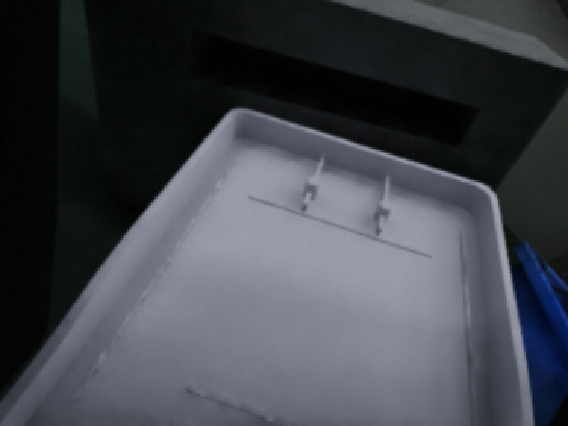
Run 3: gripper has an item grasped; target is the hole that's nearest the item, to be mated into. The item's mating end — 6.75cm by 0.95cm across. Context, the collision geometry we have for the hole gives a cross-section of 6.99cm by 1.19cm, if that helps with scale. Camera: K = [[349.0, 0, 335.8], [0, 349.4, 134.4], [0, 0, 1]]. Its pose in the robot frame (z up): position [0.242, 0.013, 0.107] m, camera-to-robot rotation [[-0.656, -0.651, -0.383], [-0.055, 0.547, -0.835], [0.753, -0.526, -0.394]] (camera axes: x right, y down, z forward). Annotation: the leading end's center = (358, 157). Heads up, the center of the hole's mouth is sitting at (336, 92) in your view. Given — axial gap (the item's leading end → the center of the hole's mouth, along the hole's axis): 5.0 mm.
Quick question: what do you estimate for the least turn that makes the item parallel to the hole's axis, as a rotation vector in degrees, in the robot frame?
[11, 0, 3]

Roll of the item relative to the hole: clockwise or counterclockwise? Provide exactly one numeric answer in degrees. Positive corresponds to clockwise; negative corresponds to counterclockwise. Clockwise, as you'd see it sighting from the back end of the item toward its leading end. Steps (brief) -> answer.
Across its leading end, its midline runs from (237, 118) to (483, 197)
Matched to the hole, that would run from (237, 115) to (481, 200)
So it's rolled about 2° counterclockwise
So: -2

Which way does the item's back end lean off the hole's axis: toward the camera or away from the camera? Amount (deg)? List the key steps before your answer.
If it were straight, the item would be seen about 37° from end-on
It's seen about 42° from end-on
Its back end leans 42 - 37 = 5° away from the camera, so its leading end points toward the camera
So: away, 5 degrees

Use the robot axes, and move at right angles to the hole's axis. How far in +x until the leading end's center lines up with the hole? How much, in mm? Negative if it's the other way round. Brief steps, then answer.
Move right ≈ -6.4 mm, along [-0.68, 0.00, 0.74]
Move away from the camera ≈ -15.5 mm, along [-0.74, 0.00, -0.68]
x: -6.4 × -0.68 + -15.5 × -0.74 = 15.8 mm
So: 15.8

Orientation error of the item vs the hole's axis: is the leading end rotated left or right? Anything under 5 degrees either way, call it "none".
right

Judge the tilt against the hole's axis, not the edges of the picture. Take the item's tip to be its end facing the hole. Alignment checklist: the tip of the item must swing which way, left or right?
left

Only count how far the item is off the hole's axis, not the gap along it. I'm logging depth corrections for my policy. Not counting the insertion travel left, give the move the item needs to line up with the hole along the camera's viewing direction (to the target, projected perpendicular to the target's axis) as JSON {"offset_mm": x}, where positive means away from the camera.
{"offset_mm": -15.5}

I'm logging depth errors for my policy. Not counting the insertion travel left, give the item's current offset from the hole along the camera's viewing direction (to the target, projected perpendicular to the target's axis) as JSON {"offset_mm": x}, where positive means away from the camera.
{"offset_mm": 15.5}

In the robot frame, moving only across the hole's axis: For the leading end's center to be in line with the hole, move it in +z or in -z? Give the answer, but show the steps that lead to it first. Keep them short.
Move right ≈ -6.4 mm, along [-0.68, 0.00, 0.74]
Move away from the camera ≈ -15.5 mm, along [-0.74, 0.00, -0.68]
z: -6.4 × 0.74 + -15.5 × -0.68 = 5.8 mm
So: +z

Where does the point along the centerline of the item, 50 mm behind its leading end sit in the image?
(298, 382)

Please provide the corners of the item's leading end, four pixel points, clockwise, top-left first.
(237, 104), (493, 185), (474, 209), (236, 132)

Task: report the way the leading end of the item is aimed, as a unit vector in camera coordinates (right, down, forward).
[0.22, -0.60, 0.77]

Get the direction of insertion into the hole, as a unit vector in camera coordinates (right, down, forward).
[0.06, -0.55, 0.84]

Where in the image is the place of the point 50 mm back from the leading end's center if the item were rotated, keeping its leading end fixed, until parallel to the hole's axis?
(357, 380)
